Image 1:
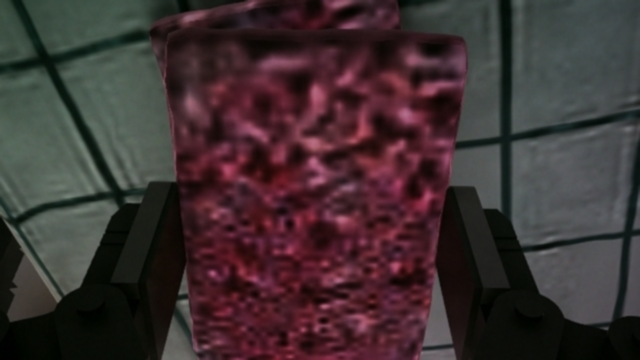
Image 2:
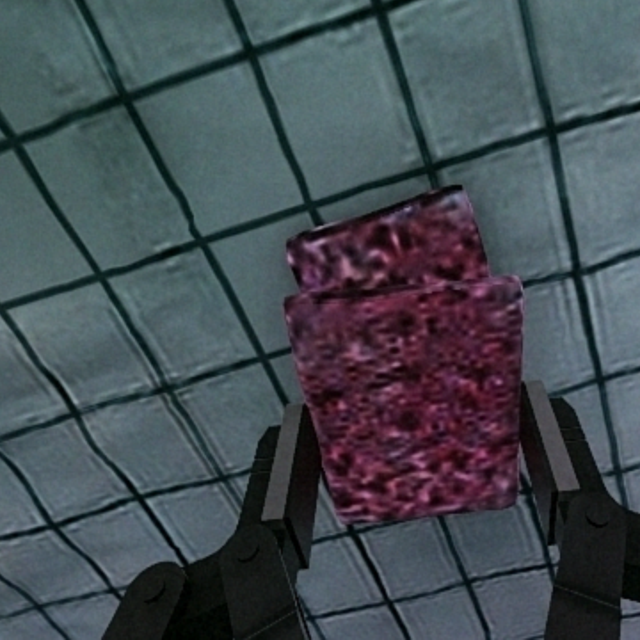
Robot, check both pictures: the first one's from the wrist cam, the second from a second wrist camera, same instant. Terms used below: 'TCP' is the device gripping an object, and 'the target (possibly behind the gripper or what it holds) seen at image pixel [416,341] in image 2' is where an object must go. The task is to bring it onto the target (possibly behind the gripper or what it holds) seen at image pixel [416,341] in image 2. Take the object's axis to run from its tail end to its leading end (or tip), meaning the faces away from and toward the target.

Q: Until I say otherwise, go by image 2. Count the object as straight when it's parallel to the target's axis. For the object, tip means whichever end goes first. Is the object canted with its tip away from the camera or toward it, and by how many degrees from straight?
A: Tip toward the camera, 8°

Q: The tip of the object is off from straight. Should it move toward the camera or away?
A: away

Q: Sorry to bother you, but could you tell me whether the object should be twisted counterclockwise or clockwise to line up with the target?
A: Counterclockwise

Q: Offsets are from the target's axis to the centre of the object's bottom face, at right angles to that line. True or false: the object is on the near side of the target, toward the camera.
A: False

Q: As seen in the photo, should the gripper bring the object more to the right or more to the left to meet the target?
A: It should bring it more to the right.
